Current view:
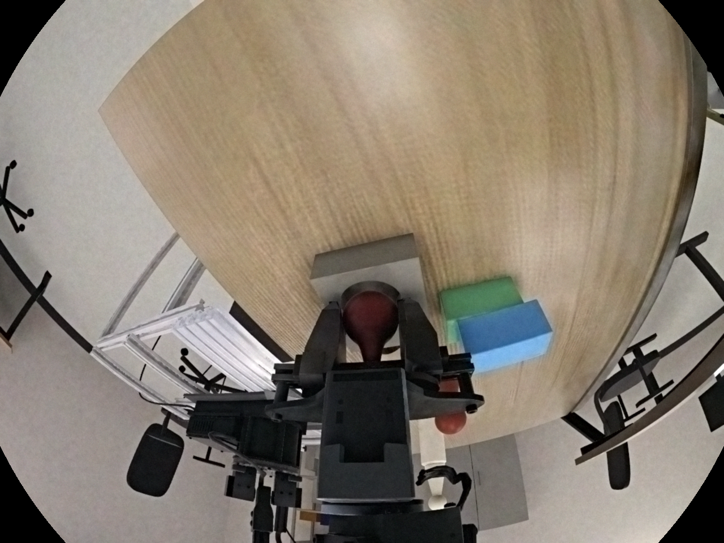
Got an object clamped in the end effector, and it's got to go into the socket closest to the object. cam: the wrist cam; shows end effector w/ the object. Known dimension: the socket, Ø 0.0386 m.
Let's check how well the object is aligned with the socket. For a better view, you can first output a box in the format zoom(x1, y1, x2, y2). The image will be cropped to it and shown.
zoom(300, 230, 460, 390)
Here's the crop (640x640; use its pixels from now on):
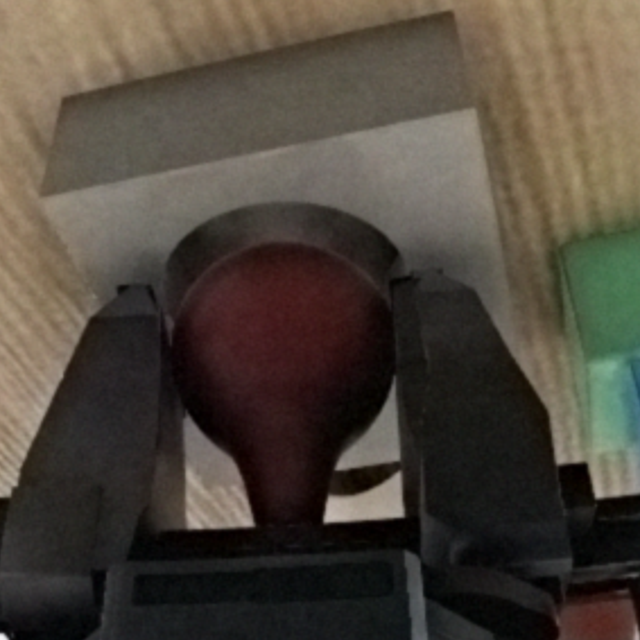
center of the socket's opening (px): (285, 292)
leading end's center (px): (282, 308)
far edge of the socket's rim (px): (285, 369)
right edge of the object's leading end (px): (379, 306)
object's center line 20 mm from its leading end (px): (285, 410)
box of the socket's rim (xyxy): [161, 201, 408, 369]
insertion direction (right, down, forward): [0.02, -0.66, 0.75]
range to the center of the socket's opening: 17.3 cm
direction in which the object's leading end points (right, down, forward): [0.00, -0.61, 0.79]
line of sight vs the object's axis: 45°
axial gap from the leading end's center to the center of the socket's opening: 4.9 mm
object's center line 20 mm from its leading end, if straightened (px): (282, 415)
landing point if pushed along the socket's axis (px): (282, 284)

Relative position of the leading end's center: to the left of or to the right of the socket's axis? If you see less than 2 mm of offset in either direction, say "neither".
neither

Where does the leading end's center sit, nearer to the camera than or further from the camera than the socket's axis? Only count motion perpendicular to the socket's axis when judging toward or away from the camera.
nearer

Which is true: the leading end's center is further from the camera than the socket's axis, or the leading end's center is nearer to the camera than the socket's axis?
nearer

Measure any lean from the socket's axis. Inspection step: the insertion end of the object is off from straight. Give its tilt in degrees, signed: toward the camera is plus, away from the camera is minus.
-3°

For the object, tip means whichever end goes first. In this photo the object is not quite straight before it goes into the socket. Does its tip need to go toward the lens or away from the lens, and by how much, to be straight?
Toward the lens, 3°
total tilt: 3°
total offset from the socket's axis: 1.8 mm
